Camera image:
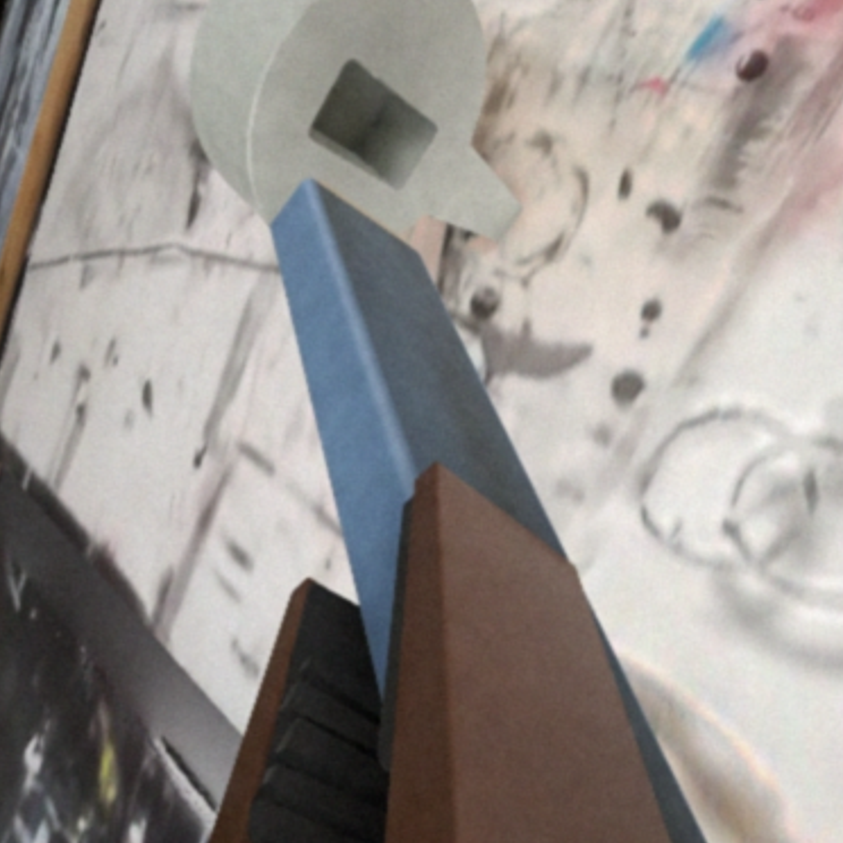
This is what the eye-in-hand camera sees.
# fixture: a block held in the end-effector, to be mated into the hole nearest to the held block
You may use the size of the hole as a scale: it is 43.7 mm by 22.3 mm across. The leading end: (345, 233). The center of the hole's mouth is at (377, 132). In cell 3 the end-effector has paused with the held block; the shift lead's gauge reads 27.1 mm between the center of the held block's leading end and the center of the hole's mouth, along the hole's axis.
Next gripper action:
Swing the block's tail end 12 degrees toward the top of the picture and 20 degrees to the far side, pivoting on its leading end. Shift the block 25.4 mm toward the top of the picture and 16.3 mm to the far side. Then slide it straight in.

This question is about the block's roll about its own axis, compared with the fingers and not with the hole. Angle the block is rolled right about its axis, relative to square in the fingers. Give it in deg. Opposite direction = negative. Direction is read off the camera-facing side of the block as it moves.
0

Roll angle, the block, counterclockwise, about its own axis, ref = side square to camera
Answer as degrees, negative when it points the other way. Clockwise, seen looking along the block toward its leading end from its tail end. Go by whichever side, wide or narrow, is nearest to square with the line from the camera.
33
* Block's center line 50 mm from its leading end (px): (393, 363)
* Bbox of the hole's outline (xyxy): [305, 54, 440, 192]
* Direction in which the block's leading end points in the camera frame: [-0.27, -0.75, 0.61]
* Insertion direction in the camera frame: [-0.61, -0.68, 0.41]
